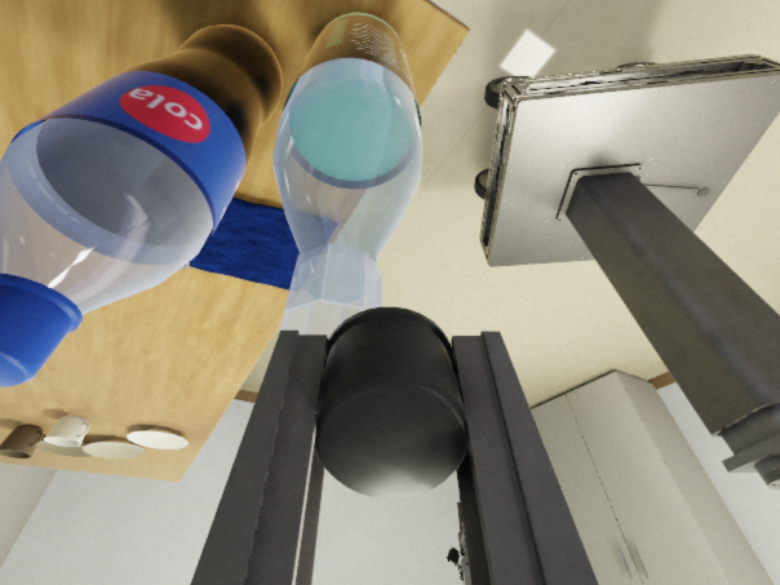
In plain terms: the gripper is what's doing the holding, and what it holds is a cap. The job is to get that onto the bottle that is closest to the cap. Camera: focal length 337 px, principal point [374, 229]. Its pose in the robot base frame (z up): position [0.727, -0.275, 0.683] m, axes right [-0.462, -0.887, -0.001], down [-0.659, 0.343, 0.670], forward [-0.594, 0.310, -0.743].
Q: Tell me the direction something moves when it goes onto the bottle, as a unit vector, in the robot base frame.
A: [0.00, 0.00, -1.00]
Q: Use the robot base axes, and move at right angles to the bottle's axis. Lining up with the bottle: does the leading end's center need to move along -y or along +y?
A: +y
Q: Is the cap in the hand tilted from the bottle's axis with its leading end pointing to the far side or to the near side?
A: far side
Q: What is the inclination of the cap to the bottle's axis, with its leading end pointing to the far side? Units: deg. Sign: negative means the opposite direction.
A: 24.7
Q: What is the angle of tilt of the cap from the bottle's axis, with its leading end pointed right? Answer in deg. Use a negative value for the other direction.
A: 1.8
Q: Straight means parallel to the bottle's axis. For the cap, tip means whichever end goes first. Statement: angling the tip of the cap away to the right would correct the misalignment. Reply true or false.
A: false
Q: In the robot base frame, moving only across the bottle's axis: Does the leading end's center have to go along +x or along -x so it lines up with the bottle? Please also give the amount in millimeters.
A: 10.4 mm +x
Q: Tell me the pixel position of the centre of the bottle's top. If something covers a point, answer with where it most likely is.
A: [330, 330]
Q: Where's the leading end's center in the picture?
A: [388, 364]
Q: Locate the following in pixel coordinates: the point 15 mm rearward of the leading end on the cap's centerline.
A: [389, 406]
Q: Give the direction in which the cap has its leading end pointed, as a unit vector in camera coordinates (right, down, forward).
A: [0.01, -0.30, 0.95]
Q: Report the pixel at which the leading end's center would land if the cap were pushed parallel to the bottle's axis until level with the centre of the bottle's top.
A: [387, 335]
